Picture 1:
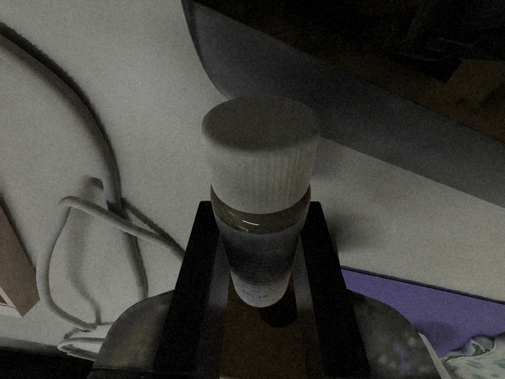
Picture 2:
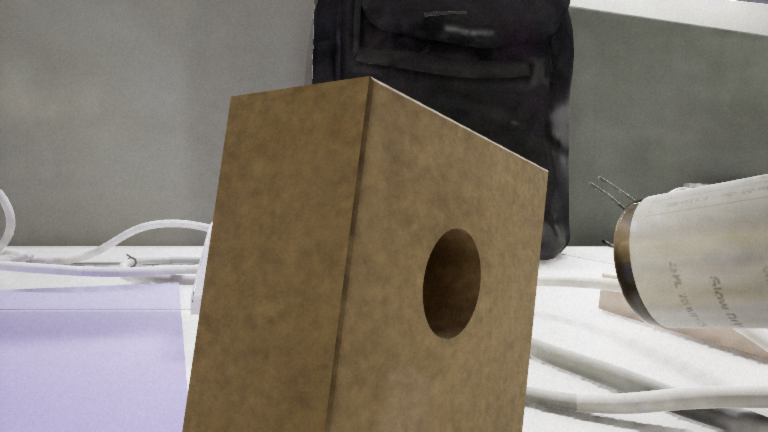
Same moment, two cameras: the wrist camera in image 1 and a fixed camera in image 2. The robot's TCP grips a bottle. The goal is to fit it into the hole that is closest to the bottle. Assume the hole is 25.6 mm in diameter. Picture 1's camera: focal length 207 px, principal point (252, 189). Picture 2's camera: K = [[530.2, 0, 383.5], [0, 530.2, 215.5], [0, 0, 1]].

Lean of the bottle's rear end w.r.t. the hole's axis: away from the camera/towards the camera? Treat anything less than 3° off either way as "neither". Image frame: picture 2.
towards

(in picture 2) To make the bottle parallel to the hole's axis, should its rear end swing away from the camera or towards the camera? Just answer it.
away

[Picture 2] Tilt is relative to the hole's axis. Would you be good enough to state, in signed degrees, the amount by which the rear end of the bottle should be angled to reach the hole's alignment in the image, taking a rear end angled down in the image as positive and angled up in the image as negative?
+10°

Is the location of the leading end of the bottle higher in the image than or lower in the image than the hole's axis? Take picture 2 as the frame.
higher

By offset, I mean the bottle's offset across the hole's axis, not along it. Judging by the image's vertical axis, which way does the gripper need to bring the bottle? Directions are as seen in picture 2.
Down

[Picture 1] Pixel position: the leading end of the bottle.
(260, 279)

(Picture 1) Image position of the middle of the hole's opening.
(278, 303)

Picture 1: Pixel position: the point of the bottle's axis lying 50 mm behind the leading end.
(260, 213)

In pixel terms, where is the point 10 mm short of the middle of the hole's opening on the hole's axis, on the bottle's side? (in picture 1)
(275, 294)

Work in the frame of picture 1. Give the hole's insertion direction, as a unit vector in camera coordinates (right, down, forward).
[0.25, 0.80, 0.54]

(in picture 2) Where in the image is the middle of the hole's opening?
(454, 283)

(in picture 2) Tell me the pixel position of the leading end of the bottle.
(643, 262)

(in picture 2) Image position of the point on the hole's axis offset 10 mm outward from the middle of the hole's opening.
(493, 289)

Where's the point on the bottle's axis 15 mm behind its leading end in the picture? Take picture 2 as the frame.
(733, 254)

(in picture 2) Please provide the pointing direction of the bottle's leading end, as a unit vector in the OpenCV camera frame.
[-0.61, 0.16, 0.78]

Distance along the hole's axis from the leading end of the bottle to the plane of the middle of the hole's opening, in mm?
39.6 mm

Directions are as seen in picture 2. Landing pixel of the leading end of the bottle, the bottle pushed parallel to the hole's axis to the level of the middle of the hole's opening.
(458, 244)

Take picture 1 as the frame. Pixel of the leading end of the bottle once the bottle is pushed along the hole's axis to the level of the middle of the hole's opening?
(276, 319)

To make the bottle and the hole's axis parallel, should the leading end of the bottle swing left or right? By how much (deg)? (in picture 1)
right, 8°
